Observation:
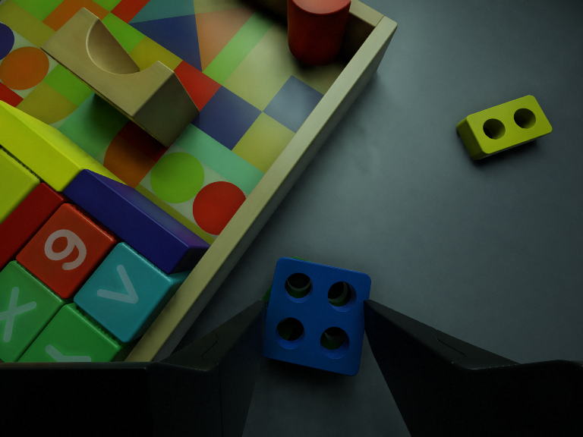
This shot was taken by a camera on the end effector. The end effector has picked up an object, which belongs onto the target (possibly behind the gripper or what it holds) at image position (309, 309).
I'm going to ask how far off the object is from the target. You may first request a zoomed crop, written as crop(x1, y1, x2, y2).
crop(230, 190, 450, 410)
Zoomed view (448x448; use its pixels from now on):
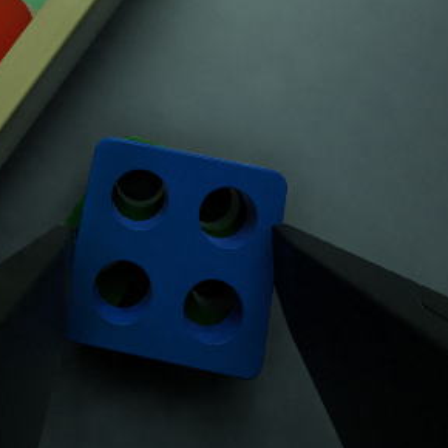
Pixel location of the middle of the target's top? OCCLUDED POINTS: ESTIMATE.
(162, 243)
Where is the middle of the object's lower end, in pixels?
(172, 244)
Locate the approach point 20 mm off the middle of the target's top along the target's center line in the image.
(170, 268)
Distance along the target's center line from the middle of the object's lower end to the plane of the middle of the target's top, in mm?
Hard to tell when looking along the axis: probably 0 to 13 mm. A side view would help.
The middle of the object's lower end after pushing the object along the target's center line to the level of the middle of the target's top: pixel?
(170, 240)
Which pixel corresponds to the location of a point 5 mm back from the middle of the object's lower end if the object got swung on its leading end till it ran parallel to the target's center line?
(174, 250)
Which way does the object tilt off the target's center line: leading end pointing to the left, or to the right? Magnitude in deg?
0°
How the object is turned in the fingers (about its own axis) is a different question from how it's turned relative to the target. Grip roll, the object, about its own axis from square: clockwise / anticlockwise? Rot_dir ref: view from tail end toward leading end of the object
clockwise
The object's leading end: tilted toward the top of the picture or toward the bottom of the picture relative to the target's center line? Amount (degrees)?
0°
